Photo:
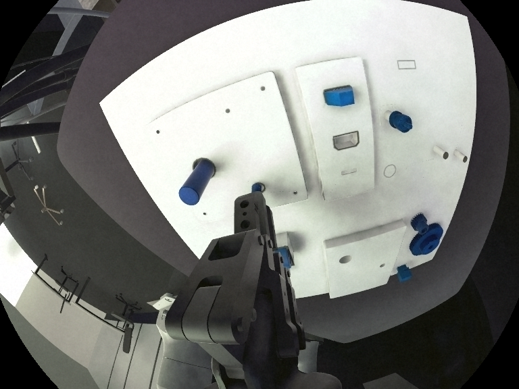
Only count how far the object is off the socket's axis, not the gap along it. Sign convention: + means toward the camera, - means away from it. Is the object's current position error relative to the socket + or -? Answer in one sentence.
The error is +.

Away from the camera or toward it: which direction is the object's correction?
Away from the camera.

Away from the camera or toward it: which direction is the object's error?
Toward the camera.

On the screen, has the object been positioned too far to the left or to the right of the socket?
It has been positioned too far to the left.

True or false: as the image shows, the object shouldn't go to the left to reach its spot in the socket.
True

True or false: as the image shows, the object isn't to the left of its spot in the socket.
False
